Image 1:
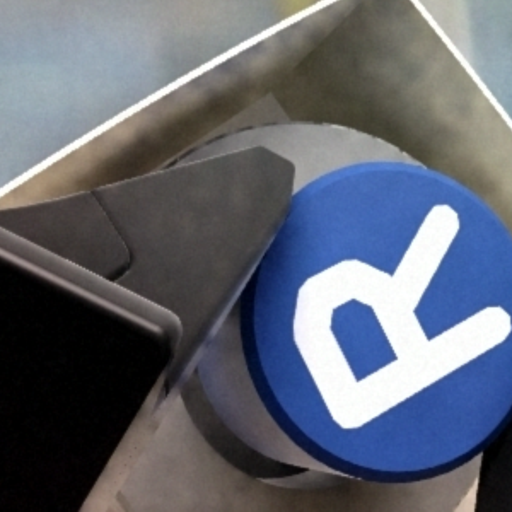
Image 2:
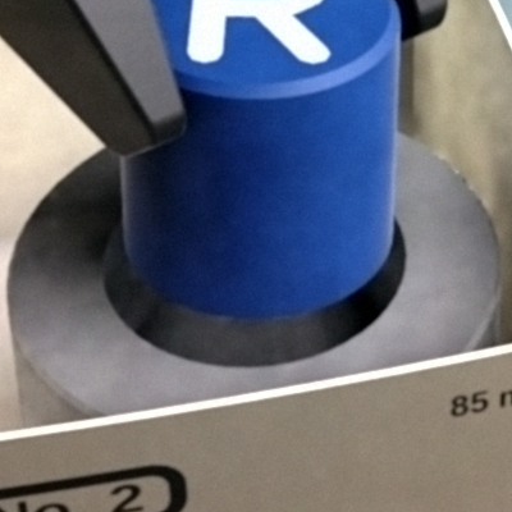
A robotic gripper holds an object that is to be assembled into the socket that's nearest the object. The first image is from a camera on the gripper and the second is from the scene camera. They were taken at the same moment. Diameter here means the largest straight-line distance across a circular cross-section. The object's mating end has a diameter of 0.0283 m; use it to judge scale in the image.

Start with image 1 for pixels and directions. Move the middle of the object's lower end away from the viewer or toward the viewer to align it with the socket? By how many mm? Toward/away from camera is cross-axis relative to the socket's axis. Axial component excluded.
0.2 mm away

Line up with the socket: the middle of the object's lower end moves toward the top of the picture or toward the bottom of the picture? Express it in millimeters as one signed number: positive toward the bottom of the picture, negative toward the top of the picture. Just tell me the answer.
0.5

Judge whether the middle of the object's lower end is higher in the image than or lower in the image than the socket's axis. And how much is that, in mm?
0.5 mm higher

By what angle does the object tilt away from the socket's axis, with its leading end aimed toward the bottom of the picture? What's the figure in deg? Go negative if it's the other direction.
1

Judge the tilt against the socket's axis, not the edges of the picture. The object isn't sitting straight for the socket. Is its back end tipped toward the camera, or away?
Toward

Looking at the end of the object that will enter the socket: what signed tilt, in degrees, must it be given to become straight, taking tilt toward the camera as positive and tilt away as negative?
4°

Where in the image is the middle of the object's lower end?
[317, 335]

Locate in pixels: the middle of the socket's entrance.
[312, 340]

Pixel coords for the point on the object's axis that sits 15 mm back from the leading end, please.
[353, 327]

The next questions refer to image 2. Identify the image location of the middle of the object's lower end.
[258, 237]

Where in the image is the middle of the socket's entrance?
[255, 256]

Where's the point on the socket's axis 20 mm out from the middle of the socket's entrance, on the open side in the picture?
[248, 109]

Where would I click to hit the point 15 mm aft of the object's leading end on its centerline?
[258, 121]

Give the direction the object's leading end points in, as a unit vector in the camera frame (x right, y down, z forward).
[-0.03, 0.89, 0.45]

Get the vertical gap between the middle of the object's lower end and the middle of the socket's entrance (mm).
2.7

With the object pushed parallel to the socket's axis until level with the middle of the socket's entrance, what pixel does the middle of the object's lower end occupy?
[259, 256]

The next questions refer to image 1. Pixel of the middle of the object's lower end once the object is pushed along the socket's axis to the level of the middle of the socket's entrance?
[310, 337]

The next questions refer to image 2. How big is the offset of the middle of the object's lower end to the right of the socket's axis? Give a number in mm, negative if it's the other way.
0.5
